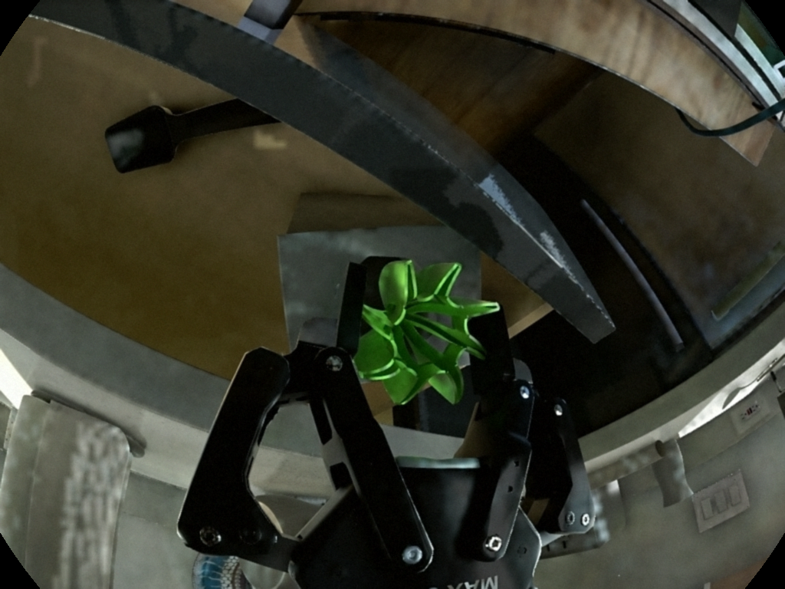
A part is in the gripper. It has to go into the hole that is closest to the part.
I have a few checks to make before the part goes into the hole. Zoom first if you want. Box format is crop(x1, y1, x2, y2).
crop(250, 200, 470, 420)
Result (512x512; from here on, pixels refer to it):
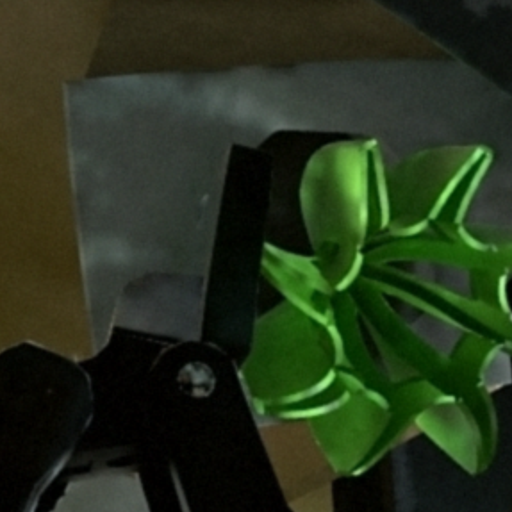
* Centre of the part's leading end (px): [335, 267]
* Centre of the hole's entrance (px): [321, 256]
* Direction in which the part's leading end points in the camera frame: [-0.30, -0.12, 0.95]
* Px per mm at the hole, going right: 4.3
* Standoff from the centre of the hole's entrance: 5.2 mm
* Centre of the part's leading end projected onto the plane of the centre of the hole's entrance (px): [329, 262]
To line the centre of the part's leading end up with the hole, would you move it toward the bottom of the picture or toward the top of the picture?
Up
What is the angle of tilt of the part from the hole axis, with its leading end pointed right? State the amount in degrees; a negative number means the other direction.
-3
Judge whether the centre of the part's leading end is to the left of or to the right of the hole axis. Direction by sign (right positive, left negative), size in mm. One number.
2.0
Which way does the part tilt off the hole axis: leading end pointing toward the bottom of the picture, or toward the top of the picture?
Down
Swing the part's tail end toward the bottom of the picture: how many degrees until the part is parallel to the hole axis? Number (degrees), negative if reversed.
2
